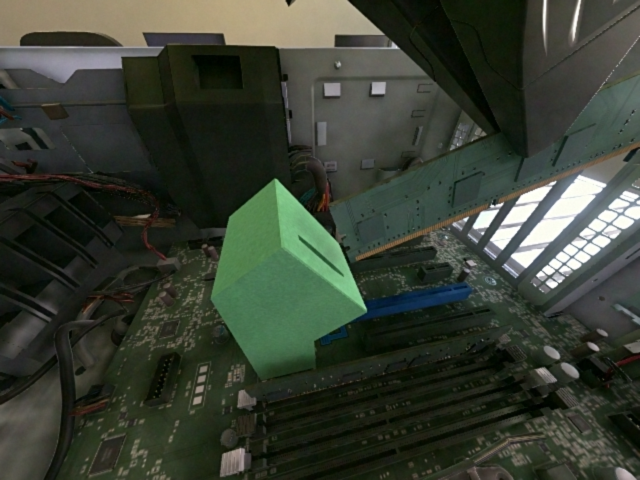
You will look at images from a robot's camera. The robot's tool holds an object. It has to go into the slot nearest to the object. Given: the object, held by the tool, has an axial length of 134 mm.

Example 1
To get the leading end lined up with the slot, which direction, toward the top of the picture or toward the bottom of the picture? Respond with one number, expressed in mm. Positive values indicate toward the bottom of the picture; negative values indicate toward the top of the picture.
+3
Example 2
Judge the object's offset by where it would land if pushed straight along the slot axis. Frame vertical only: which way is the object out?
Toward the top
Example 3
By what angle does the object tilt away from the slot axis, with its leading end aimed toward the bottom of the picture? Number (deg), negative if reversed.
-11
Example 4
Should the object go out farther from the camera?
Yes
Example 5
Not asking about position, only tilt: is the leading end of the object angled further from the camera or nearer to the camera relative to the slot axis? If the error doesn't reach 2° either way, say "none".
Nearer
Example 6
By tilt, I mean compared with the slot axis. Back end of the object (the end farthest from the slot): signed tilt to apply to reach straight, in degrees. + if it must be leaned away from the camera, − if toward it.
-11°
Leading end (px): [340, 238]
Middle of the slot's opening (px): [323, 258]
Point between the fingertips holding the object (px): [525, 147]
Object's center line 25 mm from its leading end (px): [404, 211]
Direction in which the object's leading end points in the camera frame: [-0.92, 0.38, 0.07]
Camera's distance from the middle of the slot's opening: 8.1 cm
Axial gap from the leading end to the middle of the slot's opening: 11 mm
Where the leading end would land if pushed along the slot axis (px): [318, 253]
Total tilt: 16°
